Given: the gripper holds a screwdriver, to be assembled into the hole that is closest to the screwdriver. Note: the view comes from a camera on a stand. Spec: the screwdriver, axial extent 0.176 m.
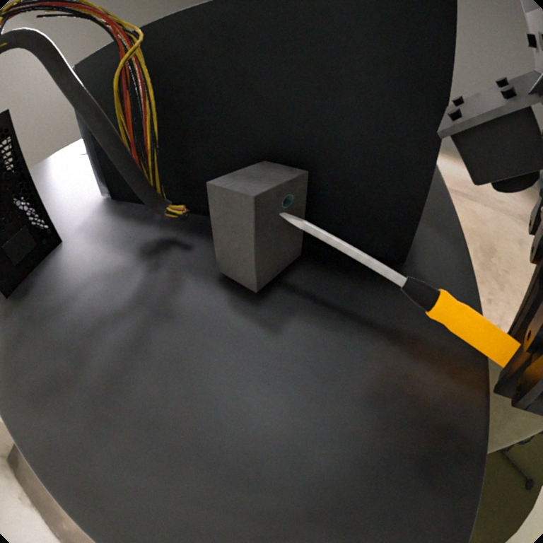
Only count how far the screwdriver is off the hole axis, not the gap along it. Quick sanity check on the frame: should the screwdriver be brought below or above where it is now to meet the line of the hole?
Above
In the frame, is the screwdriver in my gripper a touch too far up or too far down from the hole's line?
down
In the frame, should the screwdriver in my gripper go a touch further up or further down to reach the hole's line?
up
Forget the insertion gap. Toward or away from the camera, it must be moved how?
Away from the camera
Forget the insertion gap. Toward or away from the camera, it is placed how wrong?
Too much toward the camera
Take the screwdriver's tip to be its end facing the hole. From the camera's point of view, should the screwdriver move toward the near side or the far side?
Toward the far side.
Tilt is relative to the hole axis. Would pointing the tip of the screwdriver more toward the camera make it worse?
Yes
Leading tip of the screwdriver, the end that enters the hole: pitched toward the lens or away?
Toward the lens
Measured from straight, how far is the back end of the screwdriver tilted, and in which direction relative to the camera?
7°, away from the camera
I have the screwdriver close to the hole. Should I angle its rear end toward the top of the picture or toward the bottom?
Top
